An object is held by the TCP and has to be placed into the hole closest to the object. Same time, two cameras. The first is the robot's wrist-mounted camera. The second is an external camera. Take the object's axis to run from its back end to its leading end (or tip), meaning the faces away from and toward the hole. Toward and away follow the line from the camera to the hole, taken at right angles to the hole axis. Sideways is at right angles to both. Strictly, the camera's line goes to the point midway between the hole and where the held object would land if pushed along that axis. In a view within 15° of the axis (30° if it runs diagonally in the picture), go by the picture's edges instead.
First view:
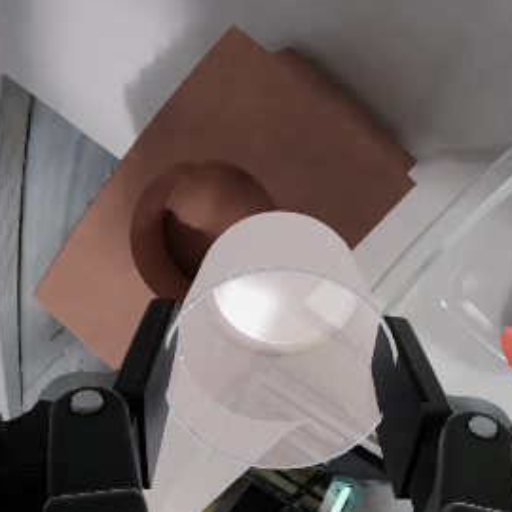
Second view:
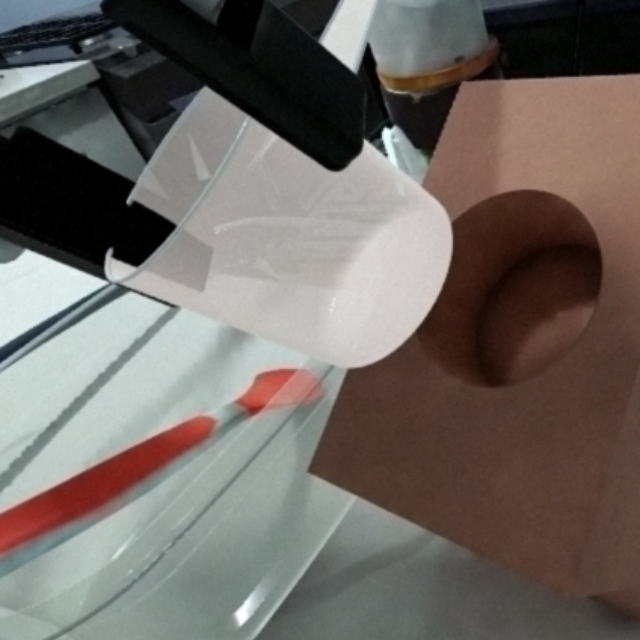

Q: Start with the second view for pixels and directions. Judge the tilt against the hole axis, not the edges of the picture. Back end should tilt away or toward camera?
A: toward
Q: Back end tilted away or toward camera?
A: away
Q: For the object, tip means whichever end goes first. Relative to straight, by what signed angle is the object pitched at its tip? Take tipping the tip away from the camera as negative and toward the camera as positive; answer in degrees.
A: +13°
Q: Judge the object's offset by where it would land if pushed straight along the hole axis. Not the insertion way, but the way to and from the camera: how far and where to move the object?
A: 22 mm closer to the camera
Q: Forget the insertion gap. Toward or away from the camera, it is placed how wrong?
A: Too far away from the camera
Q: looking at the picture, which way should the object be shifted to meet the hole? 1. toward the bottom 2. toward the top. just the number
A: 2
